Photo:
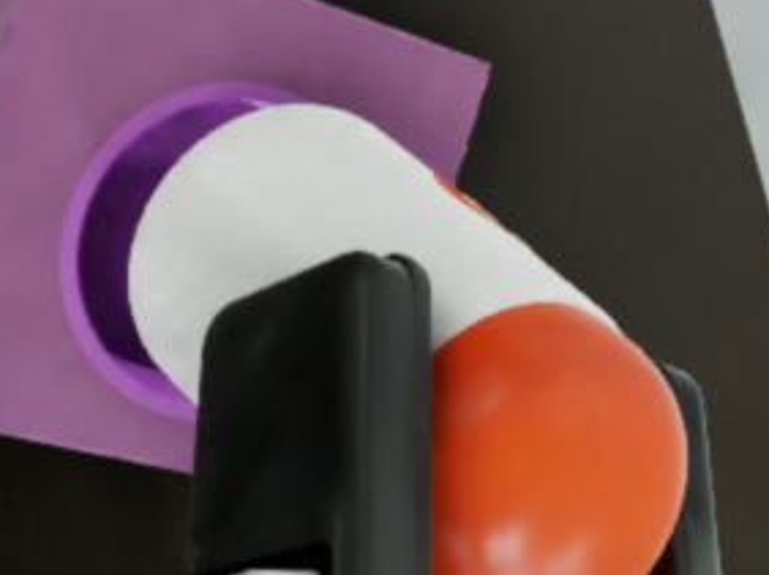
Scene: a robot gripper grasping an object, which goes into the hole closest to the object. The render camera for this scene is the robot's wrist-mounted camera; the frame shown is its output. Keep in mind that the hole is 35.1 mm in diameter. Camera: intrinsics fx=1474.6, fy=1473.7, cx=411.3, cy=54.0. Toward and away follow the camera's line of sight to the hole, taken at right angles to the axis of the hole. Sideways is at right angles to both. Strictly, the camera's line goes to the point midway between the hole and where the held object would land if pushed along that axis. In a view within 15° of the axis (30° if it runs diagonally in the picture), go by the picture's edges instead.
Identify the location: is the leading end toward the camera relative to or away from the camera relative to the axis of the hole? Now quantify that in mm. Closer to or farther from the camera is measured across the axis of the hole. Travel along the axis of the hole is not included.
away, 1 mm
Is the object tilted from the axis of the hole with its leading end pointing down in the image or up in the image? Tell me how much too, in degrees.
up, 9 degrees
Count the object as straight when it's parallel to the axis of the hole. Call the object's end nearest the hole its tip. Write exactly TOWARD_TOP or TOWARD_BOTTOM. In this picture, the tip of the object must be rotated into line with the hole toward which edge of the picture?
TOWARD_BOTTOM
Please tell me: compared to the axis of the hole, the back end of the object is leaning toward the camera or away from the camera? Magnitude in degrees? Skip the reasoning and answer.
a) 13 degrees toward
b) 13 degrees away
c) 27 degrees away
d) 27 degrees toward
b
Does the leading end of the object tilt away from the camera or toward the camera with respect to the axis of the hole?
toward
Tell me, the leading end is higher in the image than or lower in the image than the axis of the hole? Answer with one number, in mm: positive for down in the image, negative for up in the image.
-2
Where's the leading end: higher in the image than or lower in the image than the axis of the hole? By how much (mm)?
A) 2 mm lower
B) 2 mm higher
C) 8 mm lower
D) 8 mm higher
B
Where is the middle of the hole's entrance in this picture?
(230, 252)
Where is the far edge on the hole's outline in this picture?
(354, 313)
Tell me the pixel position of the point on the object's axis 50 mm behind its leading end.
(537, 484)
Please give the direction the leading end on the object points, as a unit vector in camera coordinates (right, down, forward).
[-0.51, -0.28, 0.81]
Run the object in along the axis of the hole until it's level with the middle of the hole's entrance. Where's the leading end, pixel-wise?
(245, 234)
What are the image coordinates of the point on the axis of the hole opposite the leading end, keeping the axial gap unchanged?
(256, 265)
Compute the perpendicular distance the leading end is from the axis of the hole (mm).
3 mm
